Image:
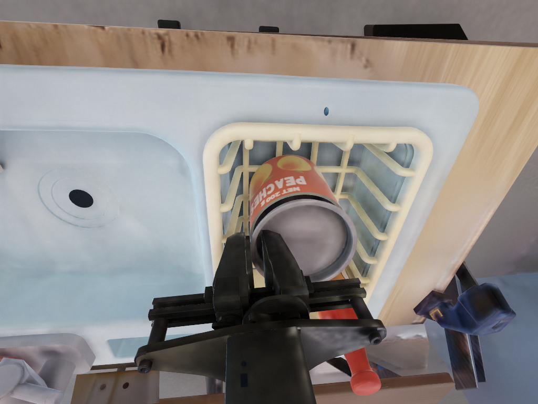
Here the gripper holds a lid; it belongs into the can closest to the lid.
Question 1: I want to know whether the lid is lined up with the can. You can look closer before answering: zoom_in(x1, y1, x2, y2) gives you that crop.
zoom_in(180, 120, 380, 320)
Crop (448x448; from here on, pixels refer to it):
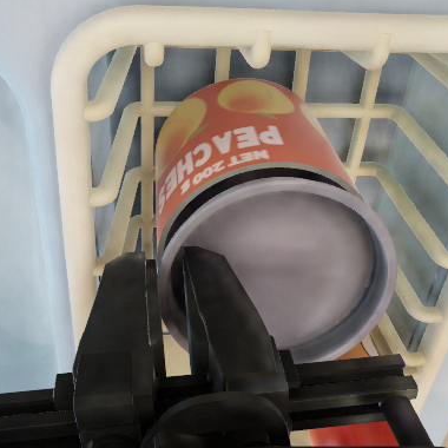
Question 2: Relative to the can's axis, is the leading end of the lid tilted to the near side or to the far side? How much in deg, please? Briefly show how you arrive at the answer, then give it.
If it were straight, the lid would be seen about 44° from end-on
It's seen about 38° from end-on
Its back end leans 44 - 38 = 6° to the near side, so its leading end points to the far side
Answer: 6° to the far side
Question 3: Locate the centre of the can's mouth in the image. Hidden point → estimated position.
x=266, y=253
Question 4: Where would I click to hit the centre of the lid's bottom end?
x=272, y=269
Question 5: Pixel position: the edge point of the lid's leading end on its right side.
x=374, y=241
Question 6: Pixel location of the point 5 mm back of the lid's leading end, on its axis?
x=275, y=280
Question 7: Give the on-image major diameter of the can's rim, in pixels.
207
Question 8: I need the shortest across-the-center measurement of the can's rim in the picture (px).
153
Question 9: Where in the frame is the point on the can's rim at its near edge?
x=242, y=171
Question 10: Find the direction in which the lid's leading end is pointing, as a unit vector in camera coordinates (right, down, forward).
[-0.07, -0.47, 0.88]
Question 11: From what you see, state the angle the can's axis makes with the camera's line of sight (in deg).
43
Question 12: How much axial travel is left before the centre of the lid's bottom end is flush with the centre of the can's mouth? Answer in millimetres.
6.9 mm
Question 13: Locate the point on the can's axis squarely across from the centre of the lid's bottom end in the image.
x=270, y=269
